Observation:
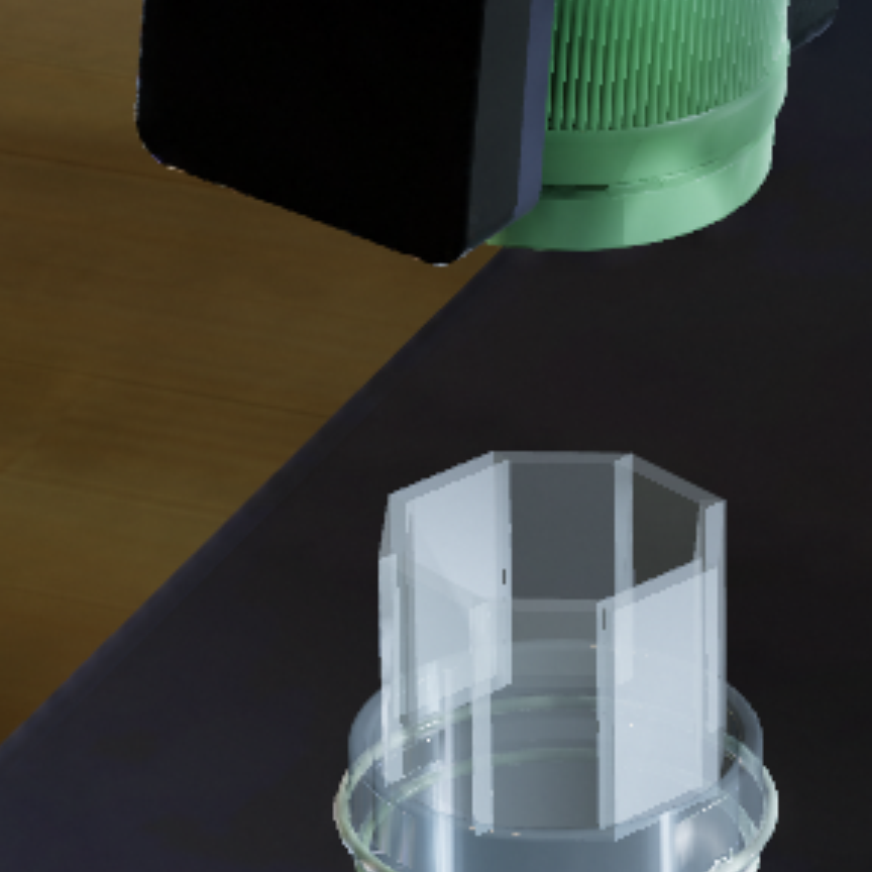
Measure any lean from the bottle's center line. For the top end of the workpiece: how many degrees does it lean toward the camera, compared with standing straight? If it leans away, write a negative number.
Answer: +1.8°
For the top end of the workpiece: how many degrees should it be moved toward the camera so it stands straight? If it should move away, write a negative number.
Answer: -1.8°
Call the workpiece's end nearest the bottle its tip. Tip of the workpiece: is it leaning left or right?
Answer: Left.
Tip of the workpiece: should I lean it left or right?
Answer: Right.
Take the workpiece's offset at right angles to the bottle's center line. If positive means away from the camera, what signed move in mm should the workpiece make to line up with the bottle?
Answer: +11.7 mm
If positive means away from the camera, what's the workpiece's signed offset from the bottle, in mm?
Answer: -11.7 mm
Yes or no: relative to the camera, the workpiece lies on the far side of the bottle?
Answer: No
